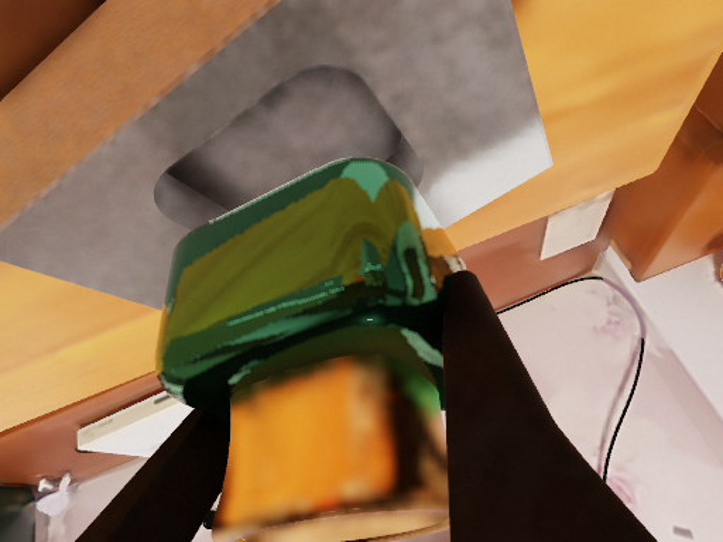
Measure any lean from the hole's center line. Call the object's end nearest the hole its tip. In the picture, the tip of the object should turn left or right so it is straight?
left
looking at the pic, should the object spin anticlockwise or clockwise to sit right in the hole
anticlockwise
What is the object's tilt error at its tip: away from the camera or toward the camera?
The tip is off by 6° away from the camera.
